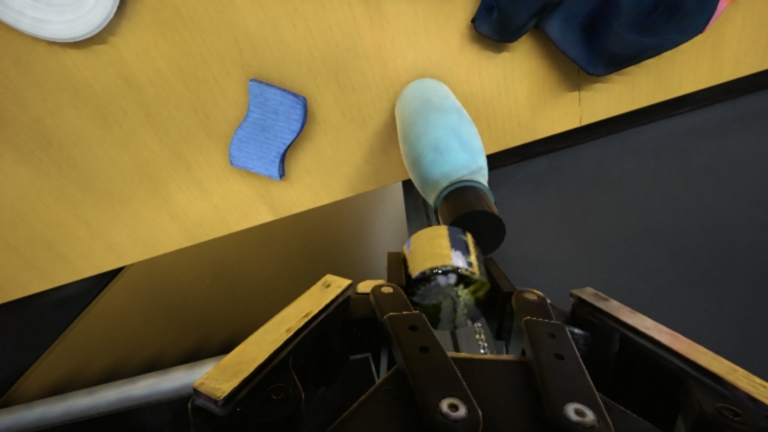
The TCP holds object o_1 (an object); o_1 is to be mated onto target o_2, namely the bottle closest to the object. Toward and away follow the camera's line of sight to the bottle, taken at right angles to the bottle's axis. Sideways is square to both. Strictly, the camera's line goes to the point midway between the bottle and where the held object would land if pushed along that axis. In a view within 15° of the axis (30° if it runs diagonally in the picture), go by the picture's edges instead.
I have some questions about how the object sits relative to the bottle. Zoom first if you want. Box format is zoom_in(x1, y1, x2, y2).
zoom_in(310, 120, 570, 380)
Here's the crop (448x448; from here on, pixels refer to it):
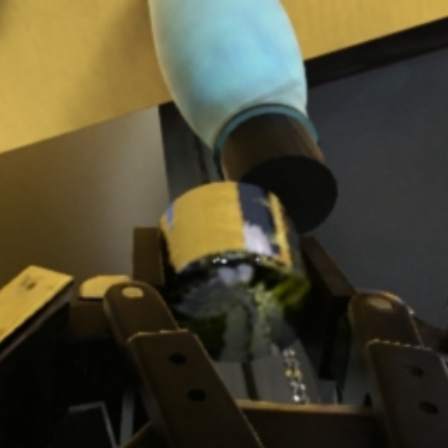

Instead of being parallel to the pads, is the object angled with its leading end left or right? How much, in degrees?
2 degrees right

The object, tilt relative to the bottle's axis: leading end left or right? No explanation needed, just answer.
right

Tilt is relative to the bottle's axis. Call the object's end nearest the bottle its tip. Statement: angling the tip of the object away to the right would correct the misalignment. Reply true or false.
false

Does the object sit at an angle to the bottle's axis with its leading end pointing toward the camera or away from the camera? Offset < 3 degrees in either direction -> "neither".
neither

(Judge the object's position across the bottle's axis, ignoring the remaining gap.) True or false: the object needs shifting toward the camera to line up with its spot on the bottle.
False
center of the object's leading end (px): (224, 235)
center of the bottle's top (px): (284, 199)
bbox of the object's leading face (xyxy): [156, 180, 294, 284]
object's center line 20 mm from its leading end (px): (231, 286)
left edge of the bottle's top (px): (233, 214)
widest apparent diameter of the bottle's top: 107 px
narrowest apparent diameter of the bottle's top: 82 px
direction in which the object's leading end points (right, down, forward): [0.05, -0.56, 0.83]
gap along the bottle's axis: 21.6 mm
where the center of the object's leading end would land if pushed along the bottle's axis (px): (214, 192)
